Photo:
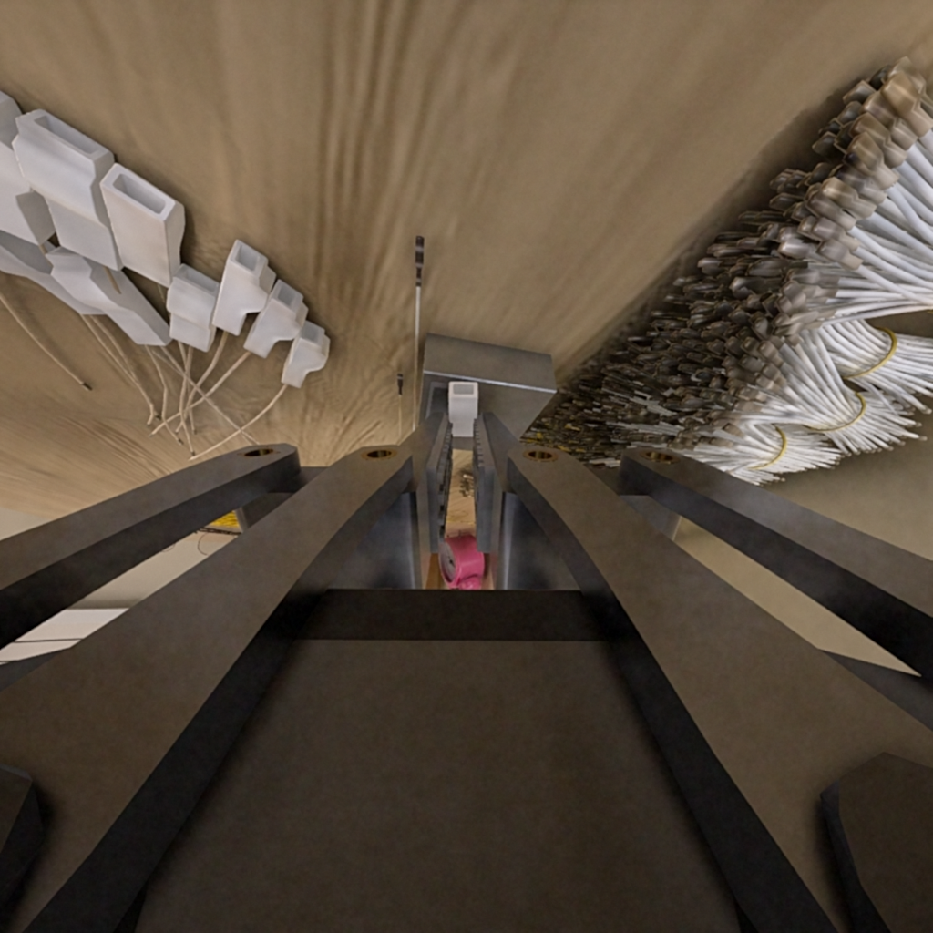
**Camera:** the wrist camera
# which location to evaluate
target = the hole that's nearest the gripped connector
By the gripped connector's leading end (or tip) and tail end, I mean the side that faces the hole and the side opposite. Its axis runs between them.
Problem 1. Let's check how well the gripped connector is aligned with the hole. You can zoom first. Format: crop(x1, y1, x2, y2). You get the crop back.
crop(380, 310, 530, 460)
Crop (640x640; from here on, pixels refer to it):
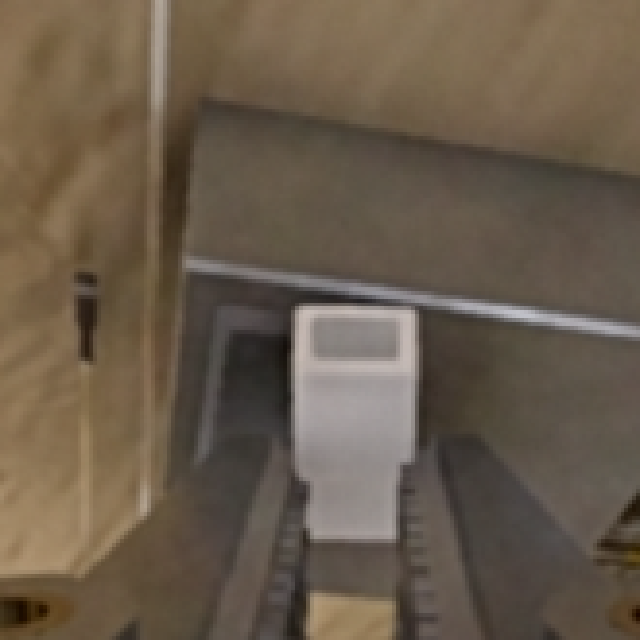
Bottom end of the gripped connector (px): (355, 404)
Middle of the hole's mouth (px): (283, 436)
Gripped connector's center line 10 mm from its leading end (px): (353, 497)
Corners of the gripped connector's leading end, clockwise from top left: (295, 303), (416, 305), (402, 485), (305, 483)
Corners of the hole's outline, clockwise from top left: (228, 327), (385, 349), (324, 521), (199, 507)
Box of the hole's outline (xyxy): [199, 327, 385, 521]
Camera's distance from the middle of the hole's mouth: 12.2 cm
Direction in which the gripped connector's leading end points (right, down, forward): [0.01, -0.91, 0.41]
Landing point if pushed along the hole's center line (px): (355, 374)
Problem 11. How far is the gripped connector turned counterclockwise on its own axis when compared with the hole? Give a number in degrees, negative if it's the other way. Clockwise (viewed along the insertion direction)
+11
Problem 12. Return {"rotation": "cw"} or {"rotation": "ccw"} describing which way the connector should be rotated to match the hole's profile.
{"rotation": "cw"}
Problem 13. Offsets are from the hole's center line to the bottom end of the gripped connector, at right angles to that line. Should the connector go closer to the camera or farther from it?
Farther
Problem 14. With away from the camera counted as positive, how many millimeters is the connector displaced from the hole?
-11 mm
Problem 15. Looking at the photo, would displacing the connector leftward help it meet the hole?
Yes
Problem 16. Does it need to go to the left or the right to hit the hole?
left
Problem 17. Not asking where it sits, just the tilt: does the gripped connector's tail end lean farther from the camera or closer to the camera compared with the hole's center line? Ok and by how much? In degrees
0°
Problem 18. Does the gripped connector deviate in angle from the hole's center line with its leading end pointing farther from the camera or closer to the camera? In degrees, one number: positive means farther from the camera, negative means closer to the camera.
0
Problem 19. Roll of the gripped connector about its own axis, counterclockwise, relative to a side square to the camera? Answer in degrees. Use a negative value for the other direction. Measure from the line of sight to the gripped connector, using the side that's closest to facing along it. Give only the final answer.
0
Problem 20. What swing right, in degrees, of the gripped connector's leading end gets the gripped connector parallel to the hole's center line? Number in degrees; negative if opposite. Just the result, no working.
0
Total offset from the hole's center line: 13 mm
